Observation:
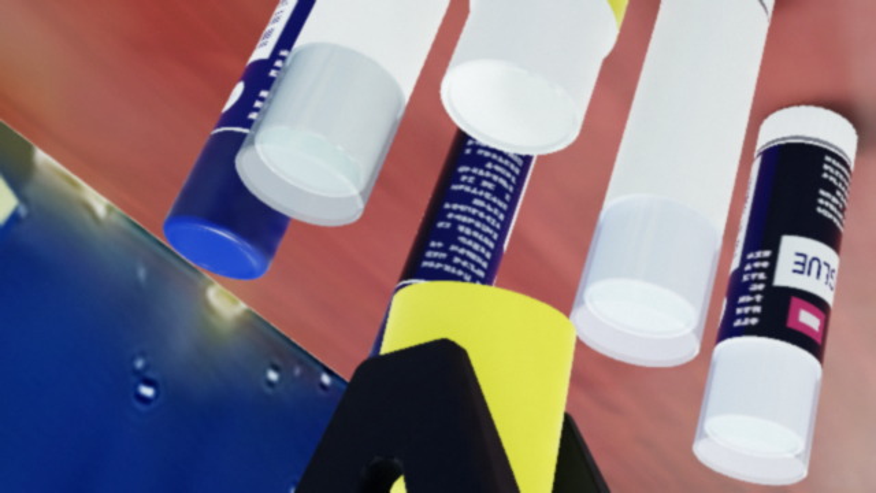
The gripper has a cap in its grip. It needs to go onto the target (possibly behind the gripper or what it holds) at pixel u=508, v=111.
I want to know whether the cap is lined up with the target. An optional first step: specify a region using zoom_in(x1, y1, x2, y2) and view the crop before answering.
zoom_in(280, 0, 710, 430)
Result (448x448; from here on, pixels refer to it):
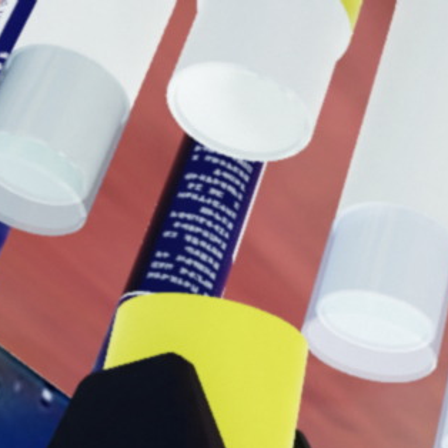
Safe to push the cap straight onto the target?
Not yet. Tilt the cap's rear end 7 deg left and 5 deg closer to the camera, pivoting on its leading end. Shift the cap 6.3 mm left and 2.7 mm farther from the camera. Then push it straight on.
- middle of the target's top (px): [238, 116]
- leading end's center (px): [212, 331]
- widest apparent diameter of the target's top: 152 px
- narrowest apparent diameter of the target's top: 90 px
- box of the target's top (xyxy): [166, 64, 312, 163]
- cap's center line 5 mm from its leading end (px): [204, 367]
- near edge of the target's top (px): [252, 70]
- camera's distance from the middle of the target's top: 15.7 cm
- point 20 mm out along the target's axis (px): [198, 227]
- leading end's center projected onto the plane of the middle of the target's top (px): [282, 119]
